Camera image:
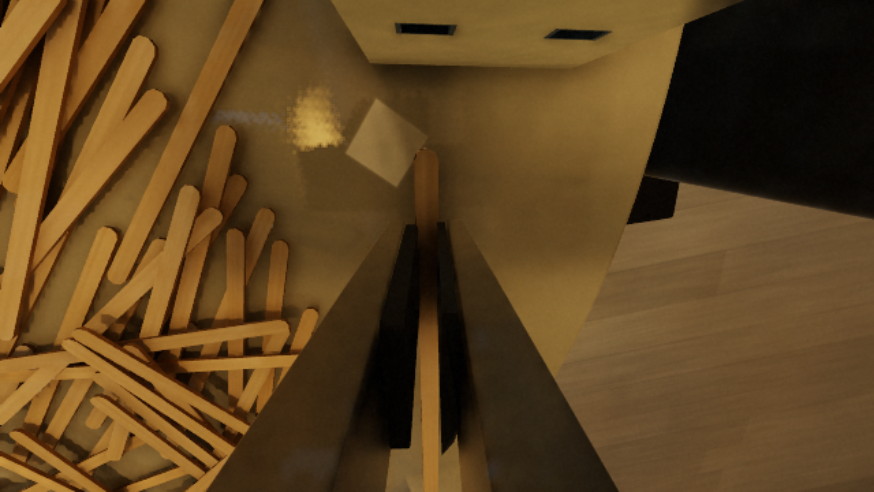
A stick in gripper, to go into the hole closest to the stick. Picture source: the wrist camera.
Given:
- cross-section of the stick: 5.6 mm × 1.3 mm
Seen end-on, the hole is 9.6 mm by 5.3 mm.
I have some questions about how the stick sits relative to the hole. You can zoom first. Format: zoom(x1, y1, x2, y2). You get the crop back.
zoom(260, 0, 620, 360)
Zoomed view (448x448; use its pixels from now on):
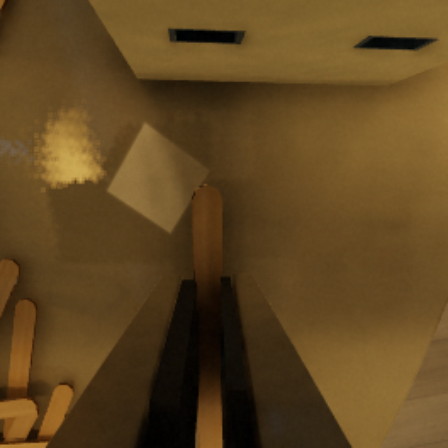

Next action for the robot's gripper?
Turn the stick 9° anticlockwise, as seen from its back end. Then guide it straight in.

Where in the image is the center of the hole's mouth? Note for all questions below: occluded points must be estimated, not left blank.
x=206, y=36

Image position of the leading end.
x=206, y=184

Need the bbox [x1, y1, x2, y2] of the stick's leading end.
[193, 183, 219, 184]

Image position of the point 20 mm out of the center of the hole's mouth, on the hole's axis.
x=206, y=172

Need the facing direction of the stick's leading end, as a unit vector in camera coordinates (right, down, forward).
[0.00, -0.93, -0.38]

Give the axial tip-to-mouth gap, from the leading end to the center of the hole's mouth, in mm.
21.9 mm

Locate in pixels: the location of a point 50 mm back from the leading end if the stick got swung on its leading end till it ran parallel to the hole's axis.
x=207, y=412

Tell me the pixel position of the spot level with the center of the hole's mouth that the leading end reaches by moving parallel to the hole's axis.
x=205, y=37
